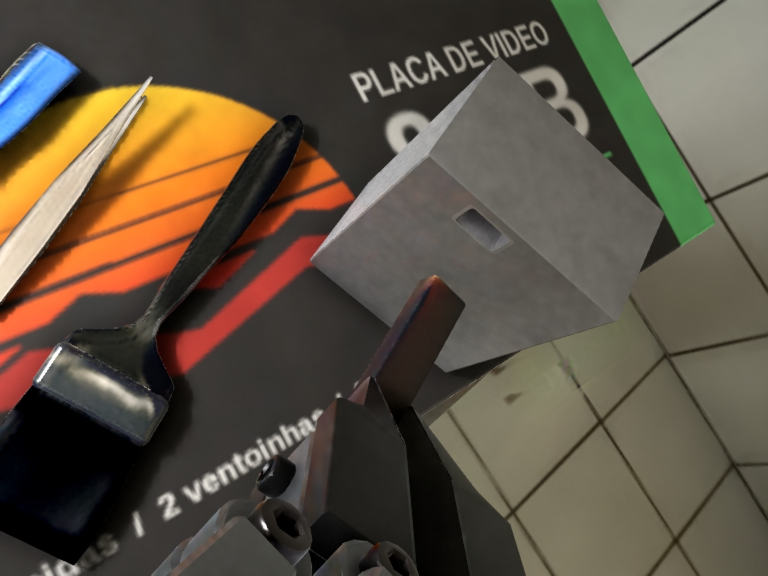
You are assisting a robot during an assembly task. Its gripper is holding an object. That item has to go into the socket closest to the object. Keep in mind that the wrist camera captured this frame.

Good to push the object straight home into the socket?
Not yet. Roll the object 9 degrees counterclockwise, as seen from its back end. Then guide it straight in.
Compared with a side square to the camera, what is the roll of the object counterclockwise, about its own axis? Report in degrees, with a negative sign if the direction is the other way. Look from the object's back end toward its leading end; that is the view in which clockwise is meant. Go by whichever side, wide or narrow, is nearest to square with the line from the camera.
-27
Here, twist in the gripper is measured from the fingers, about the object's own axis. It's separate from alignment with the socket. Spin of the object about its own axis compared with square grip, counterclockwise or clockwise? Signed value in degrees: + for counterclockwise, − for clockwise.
-8
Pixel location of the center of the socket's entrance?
(482, 230)
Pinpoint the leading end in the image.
(443, 290)
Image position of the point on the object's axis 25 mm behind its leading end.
(389, 385)
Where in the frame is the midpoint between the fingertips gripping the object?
(380, 396)
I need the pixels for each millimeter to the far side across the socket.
2.6
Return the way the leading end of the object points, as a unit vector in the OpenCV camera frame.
[0.47, -0.75, 0.47]
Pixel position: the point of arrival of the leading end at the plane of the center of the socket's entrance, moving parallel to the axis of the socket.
(480, 230)
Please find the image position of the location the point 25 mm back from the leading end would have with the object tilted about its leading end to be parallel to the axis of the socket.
(387, 383)
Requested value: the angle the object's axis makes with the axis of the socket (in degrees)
1 degree
